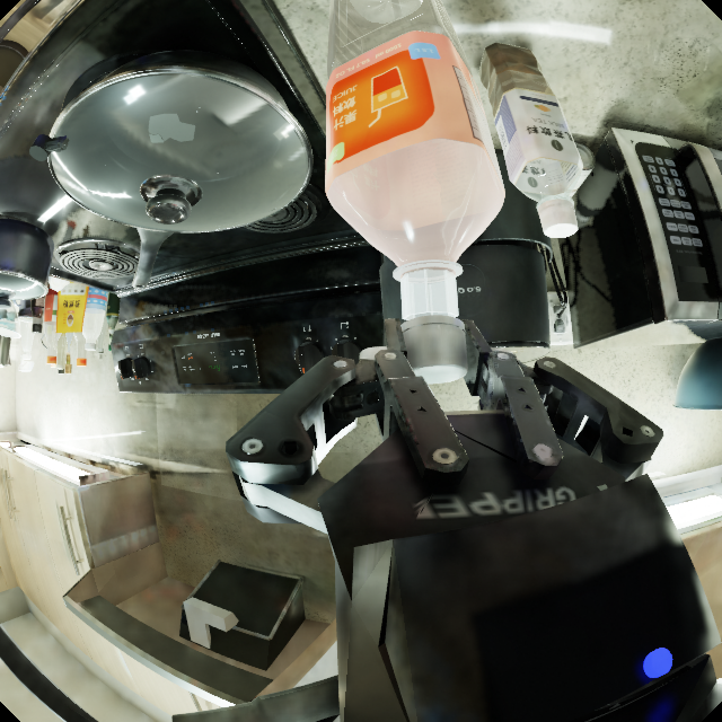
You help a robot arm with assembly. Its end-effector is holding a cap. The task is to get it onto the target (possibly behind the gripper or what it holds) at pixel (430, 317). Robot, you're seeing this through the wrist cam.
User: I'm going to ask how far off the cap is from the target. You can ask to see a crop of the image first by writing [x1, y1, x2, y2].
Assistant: [370, 300, 490, 420]
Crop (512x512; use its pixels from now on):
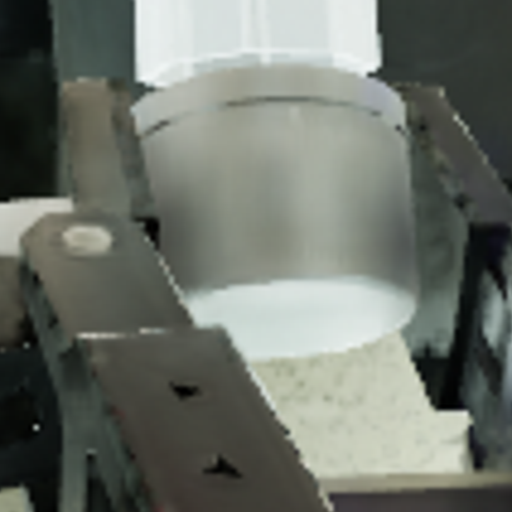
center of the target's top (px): (257, 74)
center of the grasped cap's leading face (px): (262, 122)
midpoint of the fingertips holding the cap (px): (244, 159)
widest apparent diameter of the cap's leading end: 284 px
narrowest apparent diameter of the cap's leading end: 118 px
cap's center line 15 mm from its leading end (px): (272, 249)
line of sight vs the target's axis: 79.2°
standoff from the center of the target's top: 4.8 mm
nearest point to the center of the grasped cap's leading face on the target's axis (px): (259, 118)
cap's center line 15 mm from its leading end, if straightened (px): (269, 256)
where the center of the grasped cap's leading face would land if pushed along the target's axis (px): (259, 79)

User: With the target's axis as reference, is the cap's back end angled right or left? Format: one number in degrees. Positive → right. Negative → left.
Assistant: 1.7

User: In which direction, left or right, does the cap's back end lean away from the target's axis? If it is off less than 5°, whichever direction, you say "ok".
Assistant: ok

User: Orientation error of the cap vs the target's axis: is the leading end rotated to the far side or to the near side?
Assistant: far side

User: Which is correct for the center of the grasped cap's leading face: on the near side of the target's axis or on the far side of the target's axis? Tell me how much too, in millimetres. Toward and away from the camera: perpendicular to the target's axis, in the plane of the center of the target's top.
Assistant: Unclear from this view: somewhere between 1.0 mm to the near side and 12.0 mm to the far side. A closer look or another angle would help.
